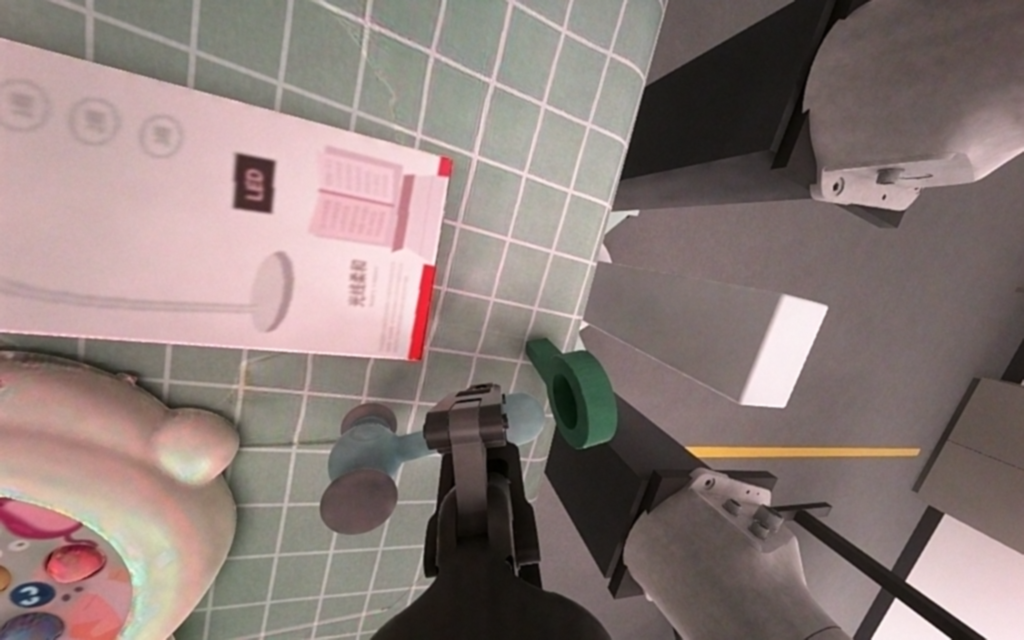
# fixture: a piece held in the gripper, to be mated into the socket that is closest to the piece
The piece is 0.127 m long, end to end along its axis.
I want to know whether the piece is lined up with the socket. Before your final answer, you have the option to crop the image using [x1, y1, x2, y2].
[360, 280, 660, 580]
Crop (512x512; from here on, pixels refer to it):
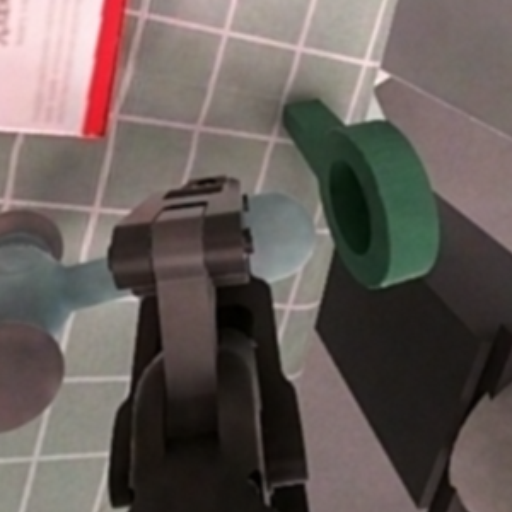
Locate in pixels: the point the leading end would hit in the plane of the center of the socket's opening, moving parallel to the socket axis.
(346, 215)
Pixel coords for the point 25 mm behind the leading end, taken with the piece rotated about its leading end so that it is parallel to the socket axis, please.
(251, 239)
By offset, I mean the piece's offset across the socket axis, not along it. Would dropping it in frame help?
No
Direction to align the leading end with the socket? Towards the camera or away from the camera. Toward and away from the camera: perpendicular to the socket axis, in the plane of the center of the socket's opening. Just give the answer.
Towards
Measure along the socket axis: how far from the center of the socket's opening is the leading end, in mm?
14.1 mm
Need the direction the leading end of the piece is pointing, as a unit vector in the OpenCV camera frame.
[0.95, -0.16, 0.28]
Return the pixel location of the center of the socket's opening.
(348, 206)
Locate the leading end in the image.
(313, 224)
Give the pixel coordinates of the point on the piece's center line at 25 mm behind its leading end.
(251, 240)
